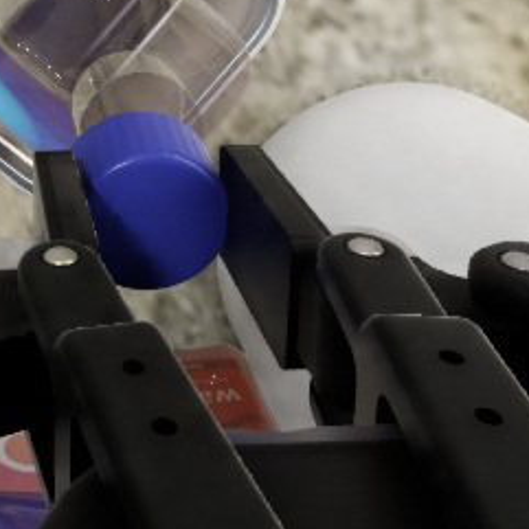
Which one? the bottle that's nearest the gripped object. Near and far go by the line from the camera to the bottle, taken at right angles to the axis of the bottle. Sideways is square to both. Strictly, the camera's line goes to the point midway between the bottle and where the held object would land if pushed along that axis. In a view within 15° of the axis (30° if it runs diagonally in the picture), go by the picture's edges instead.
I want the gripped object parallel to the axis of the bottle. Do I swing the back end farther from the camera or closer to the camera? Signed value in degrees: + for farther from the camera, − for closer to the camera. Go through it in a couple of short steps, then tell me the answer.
If it were straight, the gripped object would be seen about 22° from end-on
It's seen about 32° from end-on
Its back end leans 32 - 22 = 10° farther from the camera, so its leading end points closer to the camera
Final answer: -10
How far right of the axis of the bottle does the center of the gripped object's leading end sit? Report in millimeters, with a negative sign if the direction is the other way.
-4.9
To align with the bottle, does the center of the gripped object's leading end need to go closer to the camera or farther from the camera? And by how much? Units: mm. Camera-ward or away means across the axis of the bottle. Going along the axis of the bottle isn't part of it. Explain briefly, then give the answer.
Leading end at [136, 179], bottle at [141, 132]
Gap along the axis ≈ 4.6 mm
Pushed straight on, it lands at [132, 171]
Its miss has a component of 32.3 px farther from the camera
Scale that way ≈ 4.63 px/mm
Offset = 32.3 / 4.63 = 7.0 mm
Final answer: Closer, 7.0 mm
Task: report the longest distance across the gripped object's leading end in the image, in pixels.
152 px
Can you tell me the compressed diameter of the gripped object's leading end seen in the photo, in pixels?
132 px
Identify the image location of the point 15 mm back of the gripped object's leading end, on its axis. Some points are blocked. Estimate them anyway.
[150, 221]
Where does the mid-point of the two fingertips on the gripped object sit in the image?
[146, 196]
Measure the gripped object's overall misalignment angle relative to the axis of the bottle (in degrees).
10°
